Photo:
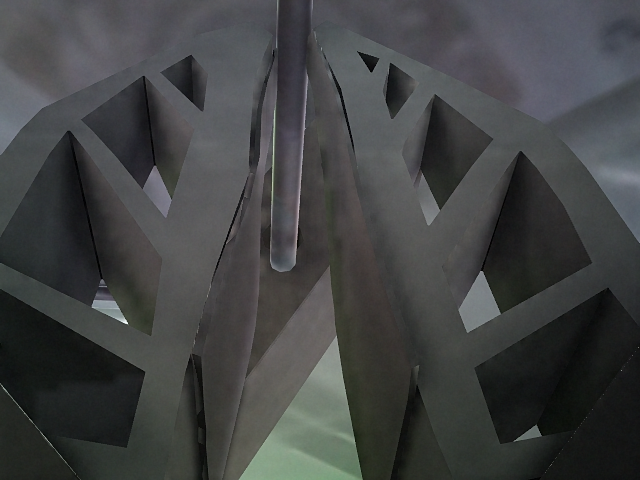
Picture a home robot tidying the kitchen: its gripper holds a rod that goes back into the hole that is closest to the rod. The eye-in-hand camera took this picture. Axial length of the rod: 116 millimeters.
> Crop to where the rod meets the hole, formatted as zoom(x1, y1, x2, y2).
zoom(160, 120, 400, 360)
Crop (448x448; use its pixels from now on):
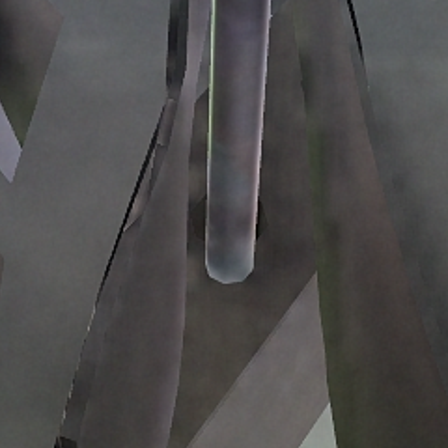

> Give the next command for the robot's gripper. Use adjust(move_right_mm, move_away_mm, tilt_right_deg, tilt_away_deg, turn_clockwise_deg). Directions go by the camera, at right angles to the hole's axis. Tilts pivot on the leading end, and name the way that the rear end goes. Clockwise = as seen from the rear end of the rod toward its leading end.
adjust(-0.2, 6.8, 0, -7, 0)

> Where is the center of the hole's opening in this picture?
(229, 219)

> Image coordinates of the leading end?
(229, 265)

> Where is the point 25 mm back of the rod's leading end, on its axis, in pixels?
(238, 72)

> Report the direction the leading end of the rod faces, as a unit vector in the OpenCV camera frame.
[-0.07, 0.69, 0.72]

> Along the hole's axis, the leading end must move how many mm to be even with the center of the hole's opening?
1.3 mm

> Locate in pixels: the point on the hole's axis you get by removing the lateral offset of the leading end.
(229, 211)

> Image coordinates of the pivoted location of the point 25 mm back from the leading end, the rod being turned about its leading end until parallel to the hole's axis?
(237, 95)

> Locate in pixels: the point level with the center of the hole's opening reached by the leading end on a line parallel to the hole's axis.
(228, 273)

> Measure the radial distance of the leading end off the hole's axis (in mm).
6.8 mm

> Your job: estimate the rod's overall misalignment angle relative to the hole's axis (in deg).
6.6°
